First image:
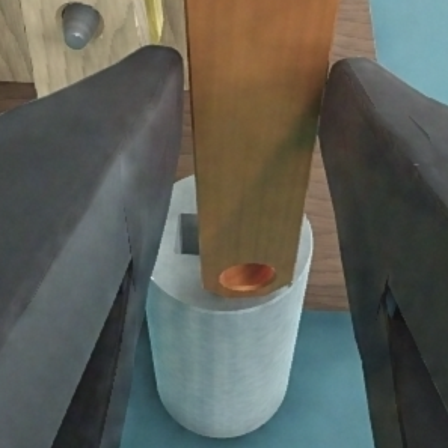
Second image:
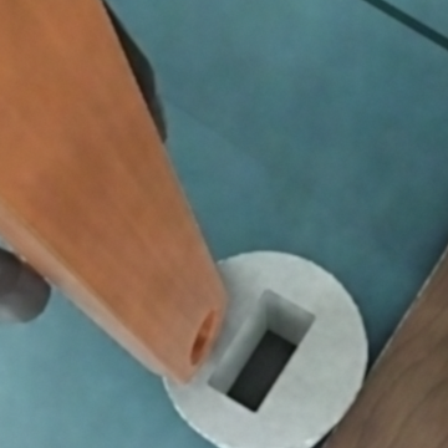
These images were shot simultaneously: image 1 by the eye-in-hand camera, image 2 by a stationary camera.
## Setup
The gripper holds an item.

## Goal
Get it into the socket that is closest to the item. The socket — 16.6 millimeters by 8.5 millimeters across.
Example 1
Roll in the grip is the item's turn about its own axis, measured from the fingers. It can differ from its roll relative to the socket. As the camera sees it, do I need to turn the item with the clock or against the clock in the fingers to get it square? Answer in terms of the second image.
with
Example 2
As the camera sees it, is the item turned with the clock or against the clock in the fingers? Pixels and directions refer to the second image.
against
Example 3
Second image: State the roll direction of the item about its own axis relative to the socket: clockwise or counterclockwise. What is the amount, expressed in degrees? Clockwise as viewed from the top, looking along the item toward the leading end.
6.9° counterclockwise
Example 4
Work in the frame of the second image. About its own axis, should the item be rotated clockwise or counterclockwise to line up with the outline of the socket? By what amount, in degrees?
6.9° clockwise
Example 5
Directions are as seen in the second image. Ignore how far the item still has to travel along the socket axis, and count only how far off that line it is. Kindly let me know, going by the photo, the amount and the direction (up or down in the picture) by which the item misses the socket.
Up, 1.8 mm
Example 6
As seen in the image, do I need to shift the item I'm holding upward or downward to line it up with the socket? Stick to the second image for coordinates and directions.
downward
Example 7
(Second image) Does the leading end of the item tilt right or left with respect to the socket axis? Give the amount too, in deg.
3.7° right
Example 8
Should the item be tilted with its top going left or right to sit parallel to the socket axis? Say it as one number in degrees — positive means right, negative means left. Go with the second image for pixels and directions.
3.7
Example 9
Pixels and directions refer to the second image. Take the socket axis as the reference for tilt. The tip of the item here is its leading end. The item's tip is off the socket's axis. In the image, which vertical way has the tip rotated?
Down
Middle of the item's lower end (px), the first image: (245, 281)
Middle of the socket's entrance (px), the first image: (225, 235)
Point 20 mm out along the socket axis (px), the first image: (226, 155)
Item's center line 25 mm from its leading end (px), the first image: (249, 193)
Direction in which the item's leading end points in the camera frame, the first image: [-0.03, 0.57, 0.82]
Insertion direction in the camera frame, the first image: [-0.04, 0.63, 0.77]
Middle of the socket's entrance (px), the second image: (261, 350)
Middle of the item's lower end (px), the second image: (193, 340)
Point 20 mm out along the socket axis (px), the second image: (258, 321)
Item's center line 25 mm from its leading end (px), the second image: (157, 289)
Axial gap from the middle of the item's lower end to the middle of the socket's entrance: 0.5 mm
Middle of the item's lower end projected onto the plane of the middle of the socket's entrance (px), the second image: (193, 341)
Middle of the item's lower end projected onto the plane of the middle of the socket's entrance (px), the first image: (245, 282)
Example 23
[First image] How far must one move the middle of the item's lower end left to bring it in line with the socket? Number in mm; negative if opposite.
3.6
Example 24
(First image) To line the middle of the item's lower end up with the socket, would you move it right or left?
Left
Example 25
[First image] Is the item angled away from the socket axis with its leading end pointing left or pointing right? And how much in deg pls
0.6° right
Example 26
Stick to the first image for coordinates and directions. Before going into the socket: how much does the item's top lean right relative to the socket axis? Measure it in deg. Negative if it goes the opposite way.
-0.6
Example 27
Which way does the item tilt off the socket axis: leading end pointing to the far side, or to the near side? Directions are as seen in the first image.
Far side
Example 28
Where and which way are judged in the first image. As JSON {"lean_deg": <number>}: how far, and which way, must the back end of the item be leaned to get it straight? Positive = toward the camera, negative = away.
{"lean_deg": -4.8}
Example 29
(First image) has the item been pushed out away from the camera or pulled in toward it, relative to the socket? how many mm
pulled in toward the camera, 9.2 mm
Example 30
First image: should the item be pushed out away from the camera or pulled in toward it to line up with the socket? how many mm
pushed out away from the camera, 9.2 mm
